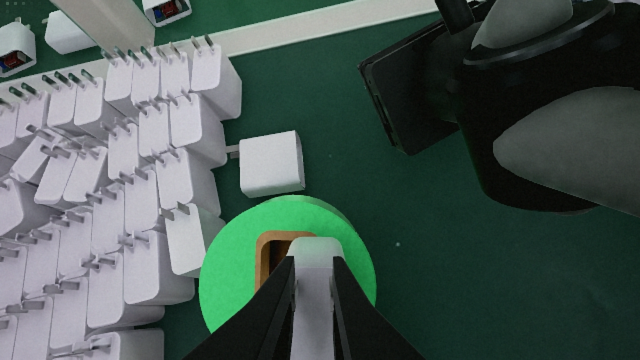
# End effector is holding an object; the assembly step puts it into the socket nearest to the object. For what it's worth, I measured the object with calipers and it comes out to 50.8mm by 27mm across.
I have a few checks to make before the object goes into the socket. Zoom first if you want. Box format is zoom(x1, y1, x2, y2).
zoom(210, 150, 420, 360)
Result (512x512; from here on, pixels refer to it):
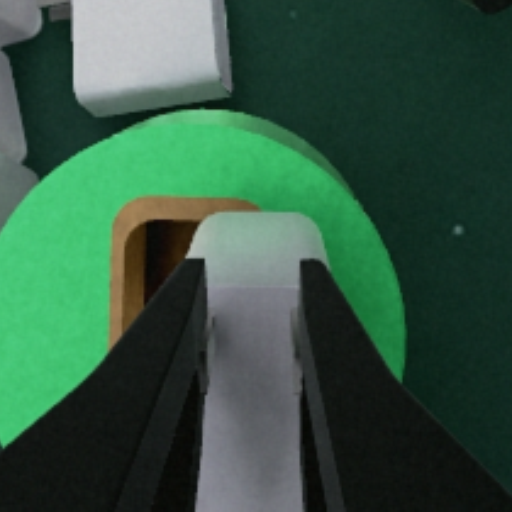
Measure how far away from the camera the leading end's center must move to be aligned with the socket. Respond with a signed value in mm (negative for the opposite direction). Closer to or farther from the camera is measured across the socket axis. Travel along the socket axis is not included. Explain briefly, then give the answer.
Leading end at x=257, y=330, socket at x=188, y=340
Gap along the axis ≈ 8.7 mm
Pushed straight in, it lands at x=258, y=317
Its miss has a component of 34.5 px closer to the camera
Scale that way ≈ 4.46 px/mm
Offset = 34.5 / 4.46 = 7.7 mm
Final answer: 7.7
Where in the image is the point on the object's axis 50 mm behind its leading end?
x=252, y=450
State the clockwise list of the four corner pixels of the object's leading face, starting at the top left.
x=194, y=210, x=322, y=211, x=320, y=447, x=193, y=446
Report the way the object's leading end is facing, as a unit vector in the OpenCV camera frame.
[0.00, -0.04, 1.00]
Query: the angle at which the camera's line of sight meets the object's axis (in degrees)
20 degrees
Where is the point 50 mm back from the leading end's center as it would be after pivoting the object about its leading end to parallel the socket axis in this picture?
x=253, y=441
